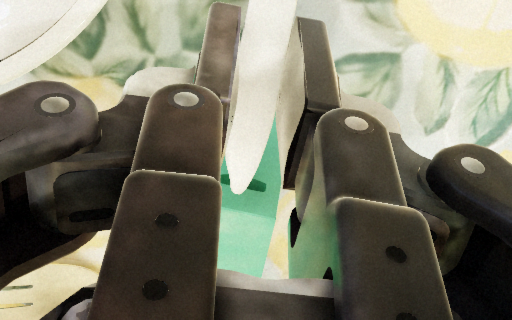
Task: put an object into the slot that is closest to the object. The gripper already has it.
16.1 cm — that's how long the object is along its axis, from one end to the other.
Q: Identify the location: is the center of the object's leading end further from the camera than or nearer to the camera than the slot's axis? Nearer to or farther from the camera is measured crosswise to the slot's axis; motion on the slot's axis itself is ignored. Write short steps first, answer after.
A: Leading end at [237, 191], slot at [243, 181]
Gap along the axis ≈ 7.4 mm
Pushed straight in, it lands at [234, 210]
Its miss has a component of 29.4 px nearer to the camera
Scale that way ≈ 2.31 px/mm
Offset = 29.4 / 2.31 = 12.7 mm
So: nearer
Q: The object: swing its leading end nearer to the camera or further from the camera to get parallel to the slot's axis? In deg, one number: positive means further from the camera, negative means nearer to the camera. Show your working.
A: If it were straight, the object would be seen about 48° from end-on
It's seen about 55° from end-on
Its tail end leans 55 - 48 = 7° further from the camera, so its leading end points nearer to the camera
So: +7
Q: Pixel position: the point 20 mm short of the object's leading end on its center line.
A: [248, 128]
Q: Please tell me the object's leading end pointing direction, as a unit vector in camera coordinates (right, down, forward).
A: [-0.15, 0.84, 0.53]
